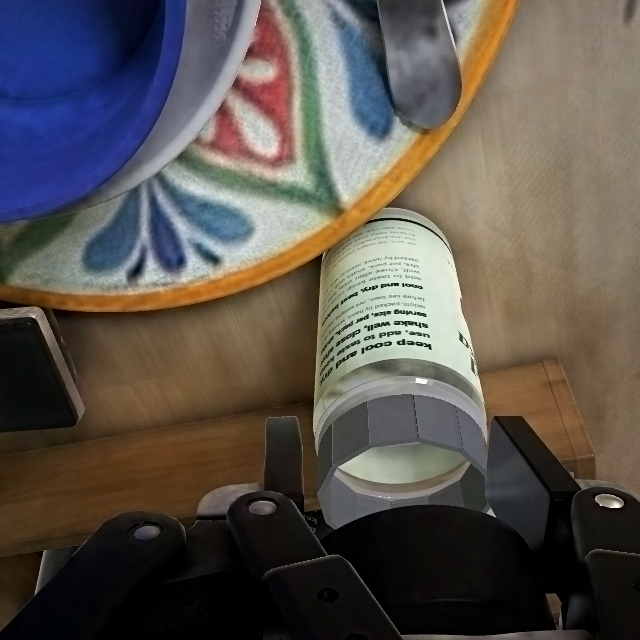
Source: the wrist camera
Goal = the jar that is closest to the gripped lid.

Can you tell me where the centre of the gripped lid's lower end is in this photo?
(411, 585)
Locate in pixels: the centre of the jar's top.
(405, 499)
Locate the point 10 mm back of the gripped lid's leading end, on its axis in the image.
(420, 632)
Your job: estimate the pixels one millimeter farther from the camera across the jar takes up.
2.7
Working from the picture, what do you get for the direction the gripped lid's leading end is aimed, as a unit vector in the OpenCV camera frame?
[-0.06, -0.58, 0.81]
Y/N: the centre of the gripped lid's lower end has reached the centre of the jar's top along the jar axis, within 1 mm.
no
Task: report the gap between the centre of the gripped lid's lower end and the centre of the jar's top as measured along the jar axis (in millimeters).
31.7 mm
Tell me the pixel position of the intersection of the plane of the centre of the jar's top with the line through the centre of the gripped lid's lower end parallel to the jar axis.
(400, 464)
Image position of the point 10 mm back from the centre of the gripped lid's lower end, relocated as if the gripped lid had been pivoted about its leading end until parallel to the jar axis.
(416, 632)
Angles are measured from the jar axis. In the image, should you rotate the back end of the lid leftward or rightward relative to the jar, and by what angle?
Leftward, 4°
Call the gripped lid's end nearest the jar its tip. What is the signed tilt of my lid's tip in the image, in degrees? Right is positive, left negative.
-4°
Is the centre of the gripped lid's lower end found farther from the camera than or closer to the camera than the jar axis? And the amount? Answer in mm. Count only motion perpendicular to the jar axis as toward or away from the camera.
closer, 12.6 mm
